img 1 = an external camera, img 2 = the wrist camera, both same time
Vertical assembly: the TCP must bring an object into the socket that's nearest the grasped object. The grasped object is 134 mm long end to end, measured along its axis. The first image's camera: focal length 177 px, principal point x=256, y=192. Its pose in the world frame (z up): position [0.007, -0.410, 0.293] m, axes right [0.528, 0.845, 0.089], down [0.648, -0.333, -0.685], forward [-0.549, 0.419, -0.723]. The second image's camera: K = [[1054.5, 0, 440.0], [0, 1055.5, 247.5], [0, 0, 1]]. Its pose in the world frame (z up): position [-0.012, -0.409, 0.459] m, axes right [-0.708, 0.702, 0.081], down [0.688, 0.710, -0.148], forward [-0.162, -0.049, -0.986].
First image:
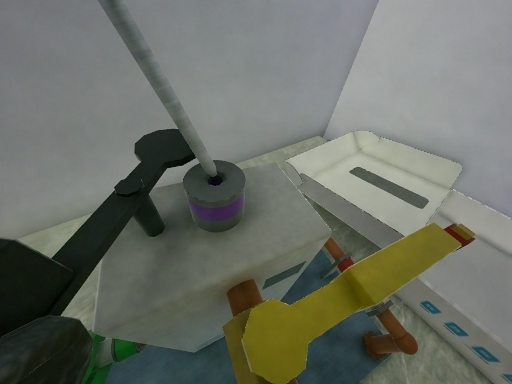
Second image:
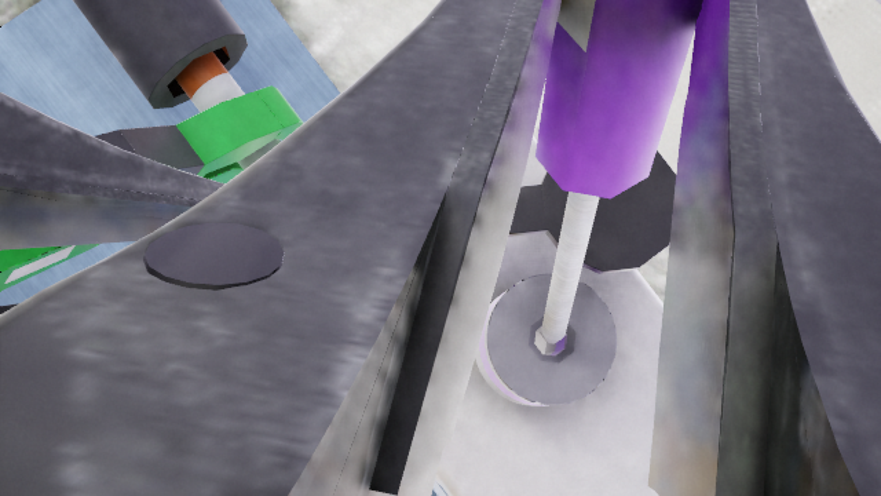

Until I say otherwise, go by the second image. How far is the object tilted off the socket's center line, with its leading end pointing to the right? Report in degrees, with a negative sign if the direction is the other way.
4

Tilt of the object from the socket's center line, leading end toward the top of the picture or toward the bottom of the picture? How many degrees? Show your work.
Leading end at x=551, y=338
50 mm back along its center line: x=578, y=217
If it were straight, that would be at x=608, y=318
The difference has a component of 102.9 px toward the top of the picture
At about 6.0 px/mm, that's 102.9 / 6.0 = 17.2 mm
Its rear end leans asin(17.2 / 50) = 20° that way, so its leading end points toward the bottom of the picture
=> down, 20°
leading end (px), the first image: x=214, y=175
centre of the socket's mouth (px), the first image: x=215, y=178
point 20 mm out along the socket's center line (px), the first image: x=211, y=138
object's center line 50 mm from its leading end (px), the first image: x=127, y=28
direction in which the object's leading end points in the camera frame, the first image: [0.27, 0.66, 0.70]
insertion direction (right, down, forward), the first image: [-0.09, 0.69, 0.72]
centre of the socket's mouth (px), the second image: x=552, y=338
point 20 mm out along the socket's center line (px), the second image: x=571, y=332
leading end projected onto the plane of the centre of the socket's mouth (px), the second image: x=549, y=338
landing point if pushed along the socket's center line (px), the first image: x=214, y=178
